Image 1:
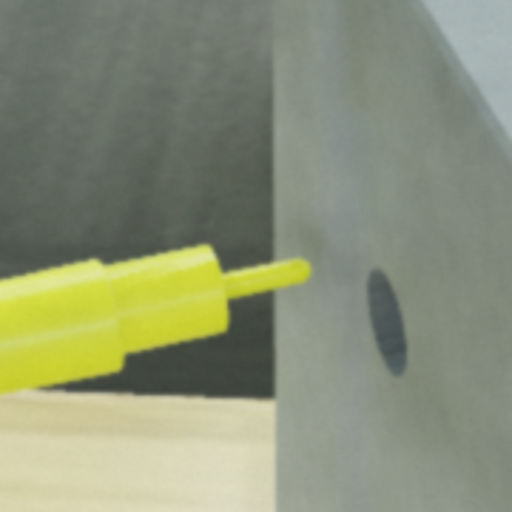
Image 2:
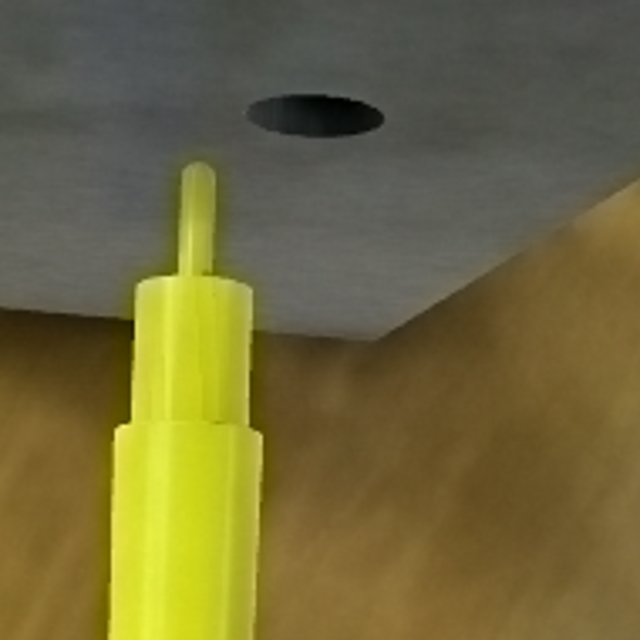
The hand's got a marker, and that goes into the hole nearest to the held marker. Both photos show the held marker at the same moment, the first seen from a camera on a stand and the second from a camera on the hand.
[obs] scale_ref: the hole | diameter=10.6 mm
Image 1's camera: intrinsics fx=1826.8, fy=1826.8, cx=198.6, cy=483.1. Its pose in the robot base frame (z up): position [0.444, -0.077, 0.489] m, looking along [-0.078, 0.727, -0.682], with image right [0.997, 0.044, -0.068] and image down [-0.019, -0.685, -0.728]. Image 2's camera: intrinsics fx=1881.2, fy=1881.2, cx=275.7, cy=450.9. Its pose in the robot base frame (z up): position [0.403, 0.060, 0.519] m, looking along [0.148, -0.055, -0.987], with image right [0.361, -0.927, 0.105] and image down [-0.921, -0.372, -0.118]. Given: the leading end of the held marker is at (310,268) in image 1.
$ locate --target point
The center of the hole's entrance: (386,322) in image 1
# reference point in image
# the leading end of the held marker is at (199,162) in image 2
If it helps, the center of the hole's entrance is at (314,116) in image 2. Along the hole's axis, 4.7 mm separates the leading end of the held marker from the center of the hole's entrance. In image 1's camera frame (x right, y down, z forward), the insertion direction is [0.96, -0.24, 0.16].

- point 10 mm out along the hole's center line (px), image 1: (285,346)
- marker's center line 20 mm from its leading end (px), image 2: (189,428)
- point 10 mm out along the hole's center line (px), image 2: (308,245)
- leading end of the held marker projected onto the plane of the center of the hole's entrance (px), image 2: (202,101)
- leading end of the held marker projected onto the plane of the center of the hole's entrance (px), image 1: (355,257)

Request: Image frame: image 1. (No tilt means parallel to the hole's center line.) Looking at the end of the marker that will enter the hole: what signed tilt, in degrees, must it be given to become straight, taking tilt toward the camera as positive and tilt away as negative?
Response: 2°

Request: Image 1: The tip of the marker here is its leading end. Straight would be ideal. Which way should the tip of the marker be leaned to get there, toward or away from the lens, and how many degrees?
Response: Toward the lens, 2°

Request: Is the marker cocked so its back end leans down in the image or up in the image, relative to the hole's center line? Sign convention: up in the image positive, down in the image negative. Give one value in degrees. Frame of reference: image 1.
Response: 1

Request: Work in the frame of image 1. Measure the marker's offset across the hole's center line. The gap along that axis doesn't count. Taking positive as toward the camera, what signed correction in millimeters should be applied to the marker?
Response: +5.7 mm
